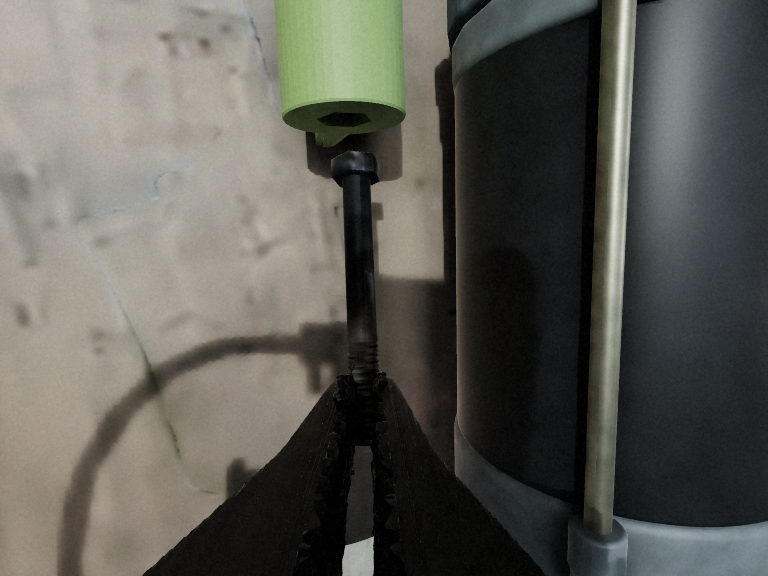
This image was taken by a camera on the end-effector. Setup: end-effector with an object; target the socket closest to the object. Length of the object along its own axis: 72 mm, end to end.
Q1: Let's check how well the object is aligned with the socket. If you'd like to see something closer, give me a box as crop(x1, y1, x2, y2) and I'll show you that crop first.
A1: crop(200, 30, 550, 380)
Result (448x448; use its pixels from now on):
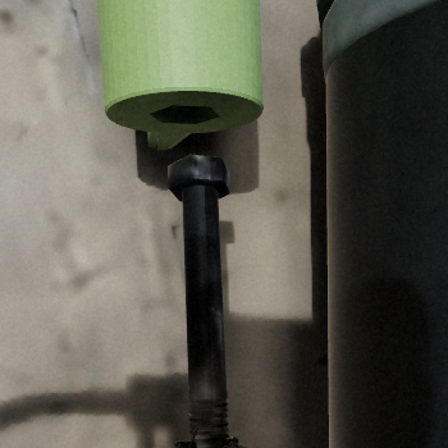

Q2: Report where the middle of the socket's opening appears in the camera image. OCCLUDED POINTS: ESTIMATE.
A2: (185, 115)

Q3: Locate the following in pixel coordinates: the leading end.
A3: (199, 167)

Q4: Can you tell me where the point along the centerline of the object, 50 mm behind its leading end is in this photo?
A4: (208, 411)

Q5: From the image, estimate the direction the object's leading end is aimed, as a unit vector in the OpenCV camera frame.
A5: [-0.05, -0.99, 0.16]

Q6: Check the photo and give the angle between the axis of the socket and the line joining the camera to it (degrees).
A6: 75°

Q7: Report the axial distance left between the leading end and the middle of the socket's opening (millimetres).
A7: 10 mm

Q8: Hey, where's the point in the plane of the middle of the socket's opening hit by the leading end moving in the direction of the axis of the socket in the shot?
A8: (196, 115)

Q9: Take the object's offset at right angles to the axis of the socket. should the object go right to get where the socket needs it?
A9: no

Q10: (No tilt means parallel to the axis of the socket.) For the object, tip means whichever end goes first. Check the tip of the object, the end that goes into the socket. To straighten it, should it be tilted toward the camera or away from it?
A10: Toward the camera

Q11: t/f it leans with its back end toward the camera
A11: true

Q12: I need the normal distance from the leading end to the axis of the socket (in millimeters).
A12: 2 mm
